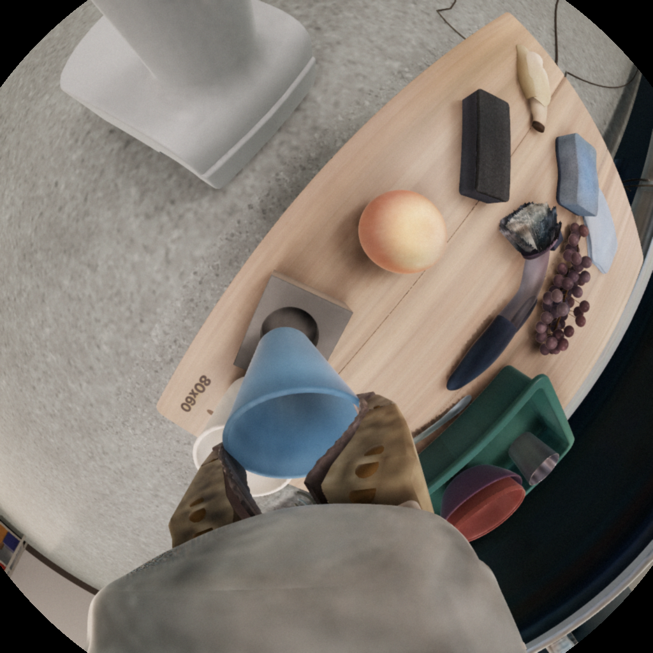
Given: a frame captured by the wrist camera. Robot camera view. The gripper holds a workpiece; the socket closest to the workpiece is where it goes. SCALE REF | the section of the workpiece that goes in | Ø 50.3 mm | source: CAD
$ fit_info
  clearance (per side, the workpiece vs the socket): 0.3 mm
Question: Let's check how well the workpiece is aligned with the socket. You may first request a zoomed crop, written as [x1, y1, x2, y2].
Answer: [170, 260, 410, 500]
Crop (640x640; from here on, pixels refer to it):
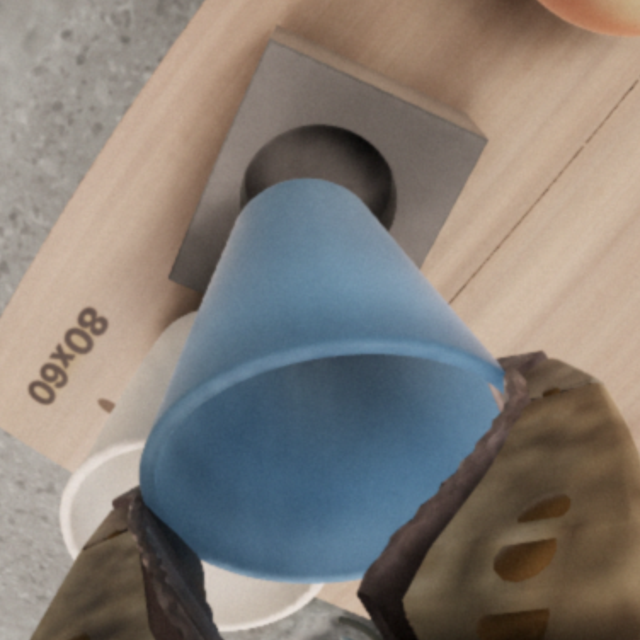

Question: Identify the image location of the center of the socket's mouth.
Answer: [318, 201]

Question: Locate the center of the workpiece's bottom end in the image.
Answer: [303, 235]

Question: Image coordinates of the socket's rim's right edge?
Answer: [396, 203]

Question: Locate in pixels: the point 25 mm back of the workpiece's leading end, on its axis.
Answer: [311, 287]

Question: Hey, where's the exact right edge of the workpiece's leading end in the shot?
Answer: [371, 232]

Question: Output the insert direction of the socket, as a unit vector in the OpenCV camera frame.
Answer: [-0.13, -0.31, 0.94]

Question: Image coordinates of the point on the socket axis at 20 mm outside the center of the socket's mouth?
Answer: [318, 224]

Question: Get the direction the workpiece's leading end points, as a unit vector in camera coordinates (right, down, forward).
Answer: [-0.21, -0.51, 0.84]

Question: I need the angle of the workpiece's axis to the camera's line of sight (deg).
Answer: 35°

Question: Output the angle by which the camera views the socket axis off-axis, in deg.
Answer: 20°

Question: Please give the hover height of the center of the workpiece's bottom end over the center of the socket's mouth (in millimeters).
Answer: 18.5 mm

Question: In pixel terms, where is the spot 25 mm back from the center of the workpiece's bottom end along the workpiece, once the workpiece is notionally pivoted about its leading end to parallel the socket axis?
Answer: [301, 270]

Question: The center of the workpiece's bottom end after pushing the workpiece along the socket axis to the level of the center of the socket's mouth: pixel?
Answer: [304, 213]

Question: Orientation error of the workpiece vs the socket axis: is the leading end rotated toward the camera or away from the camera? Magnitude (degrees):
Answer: Toward, 13°

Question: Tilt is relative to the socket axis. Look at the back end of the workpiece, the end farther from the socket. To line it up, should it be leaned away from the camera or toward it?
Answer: Toward it

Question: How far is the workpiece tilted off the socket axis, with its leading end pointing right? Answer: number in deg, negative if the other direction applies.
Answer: -6

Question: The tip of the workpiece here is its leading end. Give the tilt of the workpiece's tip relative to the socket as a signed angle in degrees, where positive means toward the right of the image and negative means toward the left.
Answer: -6°

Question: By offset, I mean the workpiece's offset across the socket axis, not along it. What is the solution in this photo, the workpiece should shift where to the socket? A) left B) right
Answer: B

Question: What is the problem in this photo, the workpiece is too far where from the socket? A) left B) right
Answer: A

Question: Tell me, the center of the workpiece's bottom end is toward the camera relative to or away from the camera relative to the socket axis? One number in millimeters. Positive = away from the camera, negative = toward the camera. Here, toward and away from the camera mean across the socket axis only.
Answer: 4.3

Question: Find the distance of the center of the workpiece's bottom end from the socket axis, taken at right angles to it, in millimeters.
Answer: 6.3 mm
